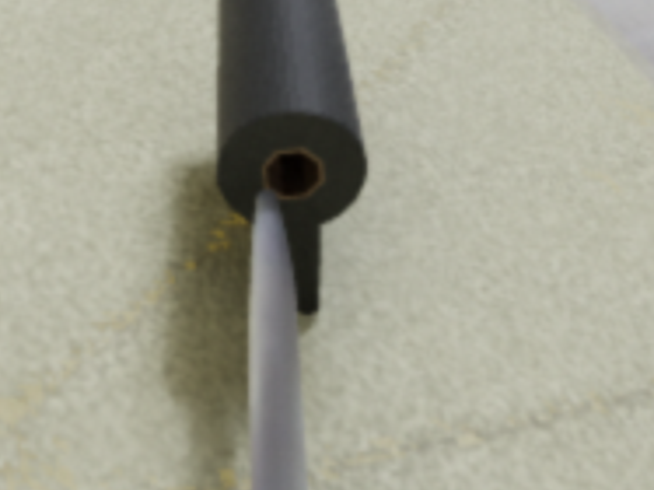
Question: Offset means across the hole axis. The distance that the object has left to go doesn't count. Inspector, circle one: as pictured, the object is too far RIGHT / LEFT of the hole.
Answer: Left
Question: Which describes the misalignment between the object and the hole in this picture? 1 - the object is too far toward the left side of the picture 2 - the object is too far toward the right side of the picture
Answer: 1
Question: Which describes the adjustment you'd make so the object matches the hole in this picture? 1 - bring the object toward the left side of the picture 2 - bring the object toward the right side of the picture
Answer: 2
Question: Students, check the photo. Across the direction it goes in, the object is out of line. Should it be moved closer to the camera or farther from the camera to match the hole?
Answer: Closer
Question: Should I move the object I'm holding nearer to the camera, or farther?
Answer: I should move it nearer.
